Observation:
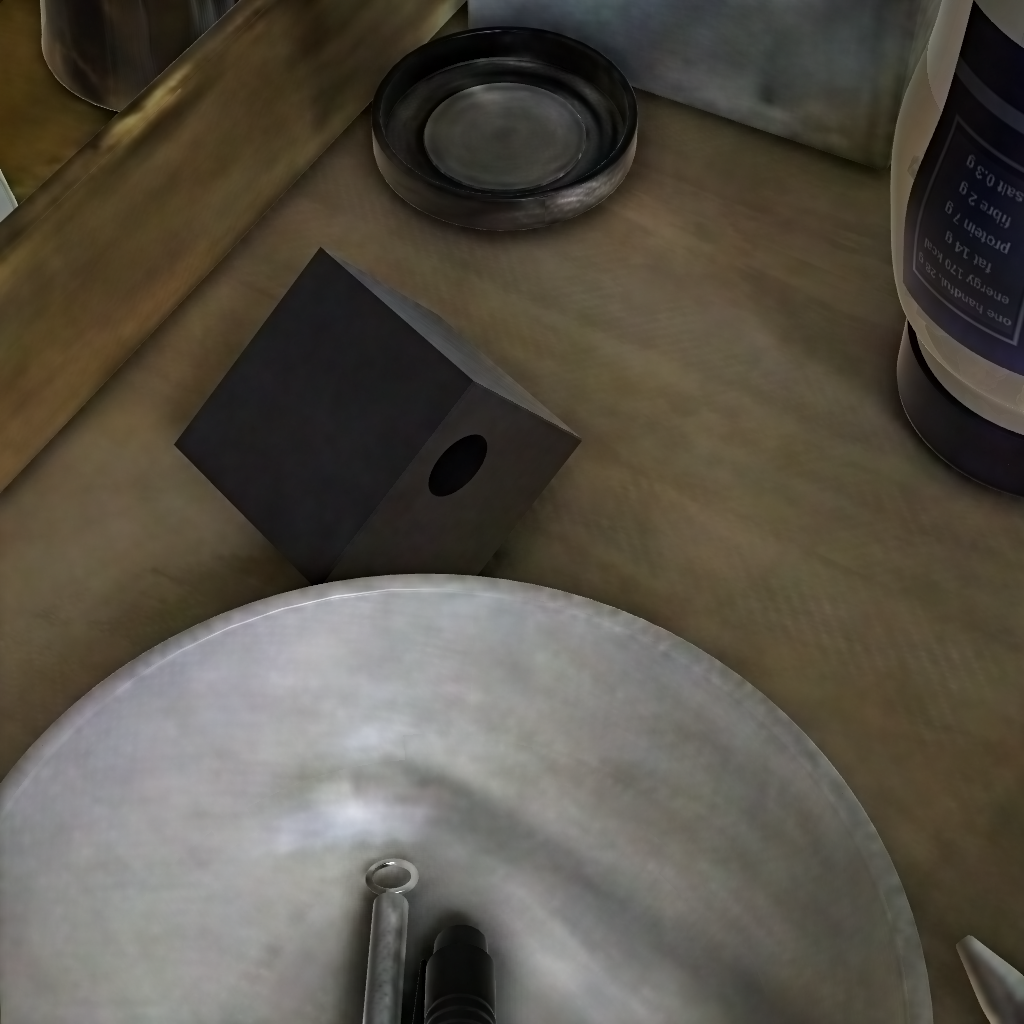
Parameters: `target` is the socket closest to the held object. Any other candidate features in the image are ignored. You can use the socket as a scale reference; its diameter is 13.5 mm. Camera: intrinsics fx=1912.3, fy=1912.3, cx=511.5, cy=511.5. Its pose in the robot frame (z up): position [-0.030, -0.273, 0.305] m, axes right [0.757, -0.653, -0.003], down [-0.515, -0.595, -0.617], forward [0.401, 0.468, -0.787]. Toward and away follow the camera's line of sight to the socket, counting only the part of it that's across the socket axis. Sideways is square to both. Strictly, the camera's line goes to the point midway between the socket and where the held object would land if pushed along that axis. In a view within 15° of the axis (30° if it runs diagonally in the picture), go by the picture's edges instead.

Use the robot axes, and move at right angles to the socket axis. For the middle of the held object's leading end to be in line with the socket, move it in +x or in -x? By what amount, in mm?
+x, 0.5 mm
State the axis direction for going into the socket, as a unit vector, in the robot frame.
[0.00, 1.00, 0.00]
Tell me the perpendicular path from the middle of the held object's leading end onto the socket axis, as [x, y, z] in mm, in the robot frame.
[0.5, 0.0, 2.4]
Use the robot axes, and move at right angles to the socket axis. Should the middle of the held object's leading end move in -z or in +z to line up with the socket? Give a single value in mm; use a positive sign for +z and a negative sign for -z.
2.4
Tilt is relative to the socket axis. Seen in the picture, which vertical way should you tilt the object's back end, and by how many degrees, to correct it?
Up, 10°
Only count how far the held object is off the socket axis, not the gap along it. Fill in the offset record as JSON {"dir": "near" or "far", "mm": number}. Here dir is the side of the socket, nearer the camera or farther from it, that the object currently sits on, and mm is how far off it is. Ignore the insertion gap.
{"dir": "far", "mm": 1.9}
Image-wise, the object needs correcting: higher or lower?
Higher
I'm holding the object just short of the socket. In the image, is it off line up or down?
down
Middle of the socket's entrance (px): (458, 465)
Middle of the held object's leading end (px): (962, 939)
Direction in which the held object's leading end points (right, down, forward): [-0.54, -0.74, 0.40]
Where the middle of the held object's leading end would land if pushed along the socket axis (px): (456, 475)
